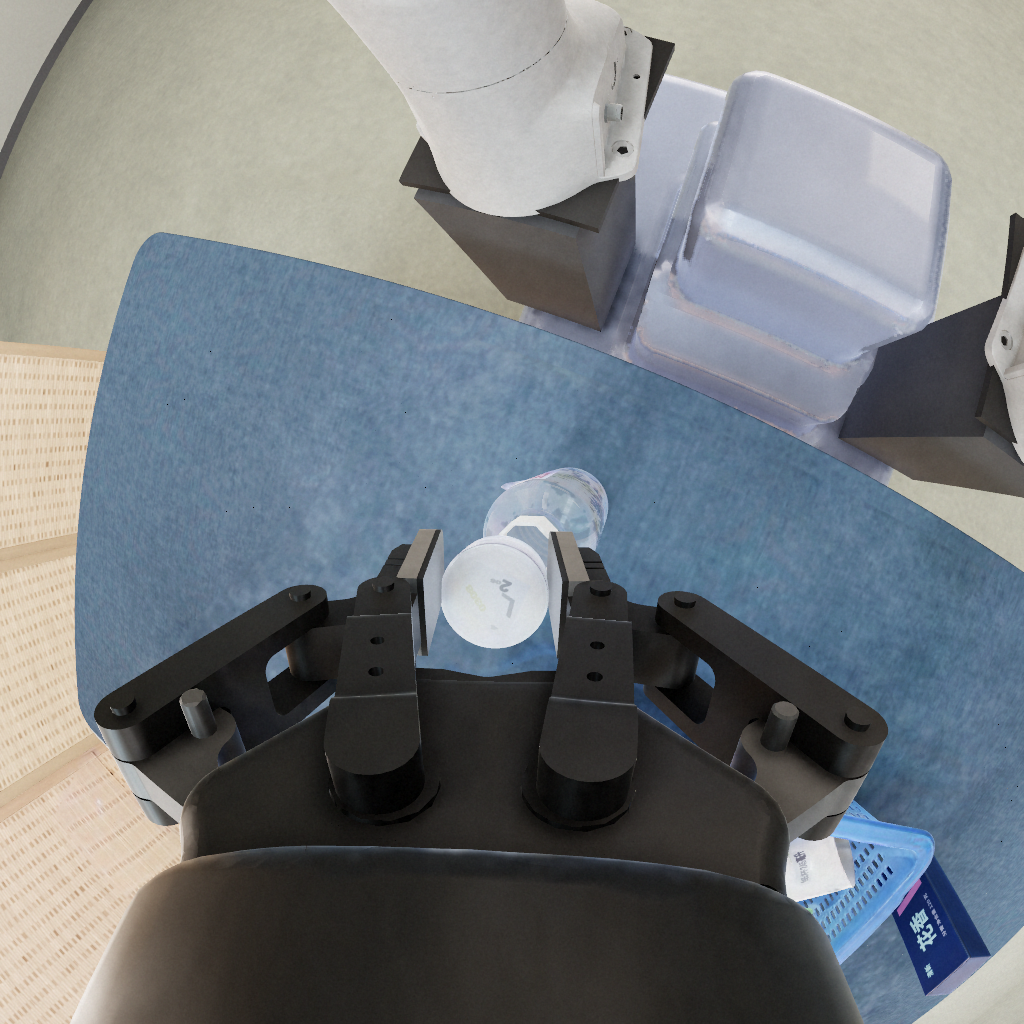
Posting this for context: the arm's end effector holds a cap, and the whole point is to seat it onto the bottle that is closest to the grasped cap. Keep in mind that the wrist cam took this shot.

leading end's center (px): (499, 583)
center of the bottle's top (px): (523, 553)
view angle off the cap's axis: 12.5 deg
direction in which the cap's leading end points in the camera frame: [0.07, -0.06, 1.00]
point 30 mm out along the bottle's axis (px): (506, 570)
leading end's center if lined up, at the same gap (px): (501, 575)
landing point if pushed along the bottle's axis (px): (521, 560)
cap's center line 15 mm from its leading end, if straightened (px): (488, 595)
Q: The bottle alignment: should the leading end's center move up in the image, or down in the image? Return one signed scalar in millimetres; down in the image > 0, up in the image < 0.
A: -2.7
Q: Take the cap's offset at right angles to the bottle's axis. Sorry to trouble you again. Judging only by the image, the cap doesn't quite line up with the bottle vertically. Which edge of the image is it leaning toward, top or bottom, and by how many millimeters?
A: Bottom, 2.7 mm
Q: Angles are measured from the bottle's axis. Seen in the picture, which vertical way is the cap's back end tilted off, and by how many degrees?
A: Up, 3.8°
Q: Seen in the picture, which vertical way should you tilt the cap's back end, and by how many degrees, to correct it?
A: Down, 3.8°
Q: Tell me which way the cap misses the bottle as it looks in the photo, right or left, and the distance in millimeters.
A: Left, 0.7 millimeters
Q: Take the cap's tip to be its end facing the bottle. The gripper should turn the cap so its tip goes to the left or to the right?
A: So the tip goes to the right.
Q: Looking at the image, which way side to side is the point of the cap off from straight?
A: Left
